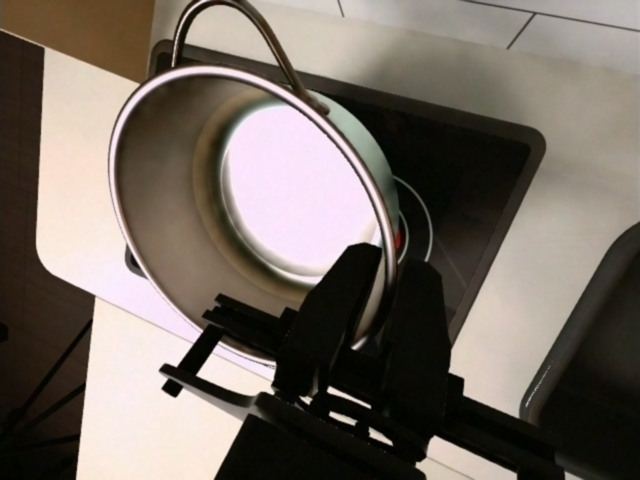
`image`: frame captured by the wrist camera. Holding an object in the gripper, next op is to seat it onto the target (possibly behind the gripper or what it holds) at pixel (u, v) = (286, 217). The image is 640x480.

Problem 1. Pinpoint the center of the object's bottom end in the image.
[293, 204]

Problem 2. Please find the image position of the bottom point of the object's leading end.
[323, 281]

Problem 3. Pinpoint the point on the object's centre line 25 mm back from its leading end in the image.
[269, 222]

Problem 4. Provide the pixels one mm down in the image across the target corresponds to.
1.4

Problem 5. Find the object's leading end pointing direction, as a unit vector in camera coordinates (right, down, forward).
[0.37, -0.44, 0.82]

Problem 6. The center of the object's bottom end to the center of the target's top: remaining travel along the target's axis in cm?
5.45 cm

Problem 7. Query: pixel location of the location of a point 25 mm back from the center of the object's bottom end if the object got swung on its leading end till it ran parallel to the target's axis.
[274, 207]

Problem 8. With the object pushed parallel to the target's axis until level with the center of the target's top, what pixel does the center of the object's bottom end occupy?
[321, 199]

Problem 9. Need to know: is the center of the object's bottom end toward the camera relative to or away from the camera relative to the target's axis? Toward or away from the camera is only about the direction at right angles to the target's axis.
Toward

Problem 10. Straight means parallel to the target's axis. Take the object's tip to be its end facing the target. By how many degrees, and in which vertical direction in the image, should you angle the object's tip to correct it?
15° down

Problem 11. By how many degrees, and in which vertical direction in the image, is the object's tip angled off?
15° up

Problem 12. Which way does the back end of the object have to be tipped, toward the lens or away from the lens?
Toward the lens

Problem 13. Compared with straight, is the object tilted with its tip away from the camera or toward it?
It's tilted with its tip toward the camera.
